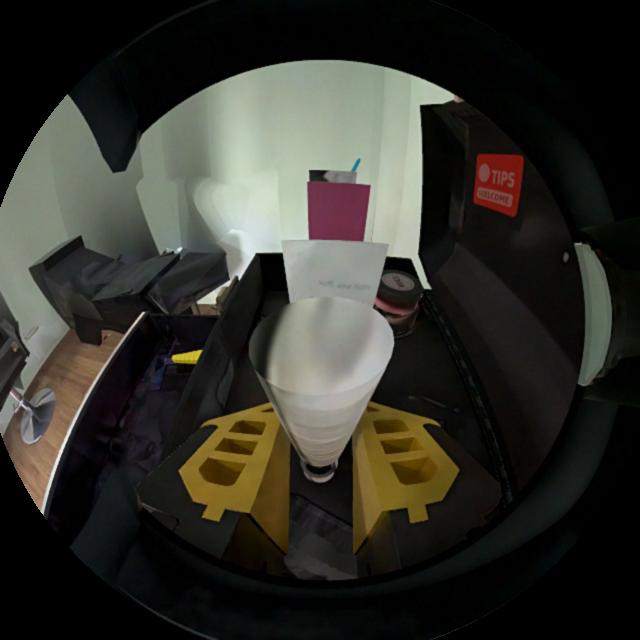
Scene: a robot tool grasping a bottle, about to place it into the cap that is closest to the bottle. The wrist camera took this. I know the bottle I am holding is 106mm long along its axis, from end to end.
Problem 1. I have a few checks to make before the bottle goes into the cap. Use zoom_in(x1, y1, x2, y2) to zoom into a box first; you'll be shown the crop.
zoom_in(270, 400, 370, 500)
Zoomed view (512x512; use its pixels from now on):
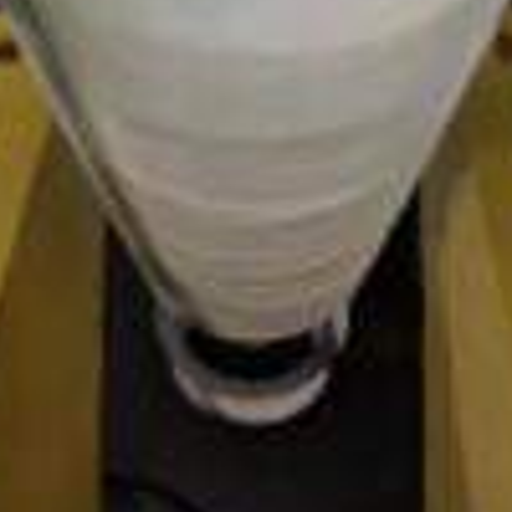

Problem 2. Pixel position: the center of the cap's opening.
(251, 311)

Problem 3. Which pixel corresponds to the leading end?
(251, 279)

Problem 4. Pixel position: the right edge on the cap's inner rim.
(329, 314)

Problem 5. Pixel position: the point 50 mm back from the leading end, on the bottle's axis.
(256, 140)

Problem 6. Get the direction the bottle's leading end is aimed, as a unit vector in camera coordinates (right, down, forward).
[-0.01, 0.72, 0.69]

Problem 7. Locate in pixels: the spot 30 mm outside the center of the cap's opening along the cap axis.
(256, 234)

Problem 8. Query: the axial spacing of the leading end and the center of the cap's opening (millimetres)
8.3 mm

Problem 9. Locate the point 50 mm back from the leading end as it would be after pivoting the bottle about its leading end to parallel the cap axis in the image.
(261, 101)

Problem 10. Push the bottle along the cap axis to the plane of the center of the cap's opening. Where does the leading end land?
(250, 298)

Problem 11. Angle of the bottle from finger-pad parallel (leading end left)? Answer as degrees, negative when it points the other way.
1

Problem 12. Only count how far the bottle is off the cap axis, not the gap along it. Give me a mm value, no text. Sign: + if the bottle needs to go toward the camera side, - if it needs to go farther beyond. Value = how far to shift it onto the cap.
1.8

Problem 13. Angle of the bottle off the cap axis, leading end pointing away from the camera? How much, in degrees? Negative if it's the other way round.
4

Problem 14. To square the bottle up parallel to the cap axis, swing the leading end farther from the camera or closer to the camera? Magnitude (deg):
Closer, 4°
